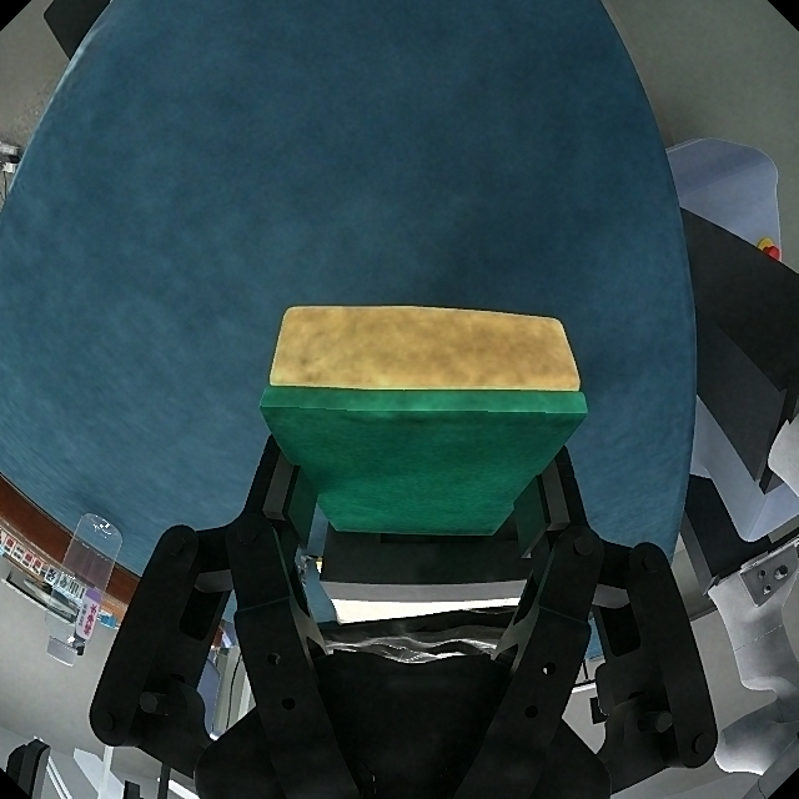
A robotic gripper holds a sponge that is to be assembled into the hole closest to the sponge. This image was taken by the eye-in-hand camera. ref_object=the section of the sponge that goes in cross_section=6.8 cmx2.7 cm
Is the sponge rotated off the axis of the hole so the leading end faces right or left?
left

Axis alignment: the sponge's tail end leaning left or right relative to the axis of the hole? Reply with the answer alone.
right

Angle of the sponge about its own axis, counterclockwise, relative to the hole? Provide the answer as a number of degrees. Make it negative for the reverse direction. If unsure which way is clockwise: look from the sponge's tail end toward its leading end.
-1.4

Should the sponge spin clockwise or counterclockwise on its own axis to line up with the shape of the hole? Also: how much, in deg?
counterclockwise, 1.4 deg

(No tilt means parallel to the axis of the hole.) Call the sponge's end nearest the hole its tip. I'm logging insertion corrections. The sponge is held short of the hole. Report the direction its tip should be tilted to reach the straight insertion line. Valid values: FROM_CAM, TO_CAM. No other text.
TO_CAM

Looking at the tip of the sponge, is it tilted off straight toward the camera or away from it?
Away
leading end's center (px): (414, 506)
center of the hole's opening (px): (458, 512)
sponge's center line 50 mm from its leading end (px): (416, 459)
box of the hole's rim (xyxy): [374, 481, 543, 543]
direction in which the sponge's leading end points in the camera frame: [0.02, 0.55, 0.83]
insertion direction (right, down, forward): [0.04, 0.76, 0.65]
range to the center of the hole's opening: 16.9 cm
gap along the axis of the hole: 4.9 mm
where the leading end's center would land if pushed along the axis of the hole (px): (414, 512)
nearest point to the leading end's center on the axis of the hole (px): (459, 506)
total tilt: 16.0 deg
